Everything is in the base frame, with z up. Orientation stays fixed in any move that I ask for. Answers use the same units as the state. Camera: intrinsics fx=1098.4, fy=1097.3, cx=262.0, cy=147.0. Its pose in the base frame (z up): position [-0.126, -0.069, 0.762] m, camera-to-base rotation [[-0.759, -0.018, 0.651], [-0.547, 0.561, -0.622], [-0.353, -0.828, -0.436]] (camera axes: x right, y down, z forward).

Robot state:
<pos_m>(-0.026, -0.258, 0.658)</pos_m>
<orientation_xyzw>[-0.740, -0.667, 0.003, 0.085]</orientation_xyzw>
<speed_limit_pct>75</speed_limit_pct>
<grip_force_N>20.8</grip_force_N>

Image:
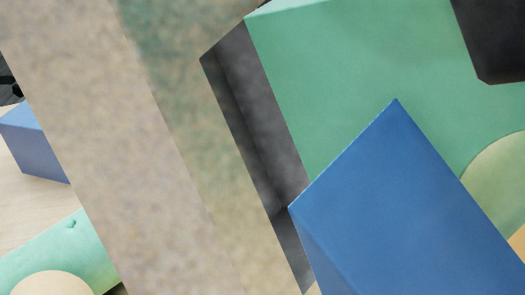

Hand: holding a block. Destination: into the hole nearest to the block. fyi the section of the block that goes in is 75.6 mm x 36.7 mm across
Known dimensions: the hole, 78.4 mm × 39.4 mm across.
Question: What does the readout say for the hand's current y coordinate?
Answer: -0.258 m
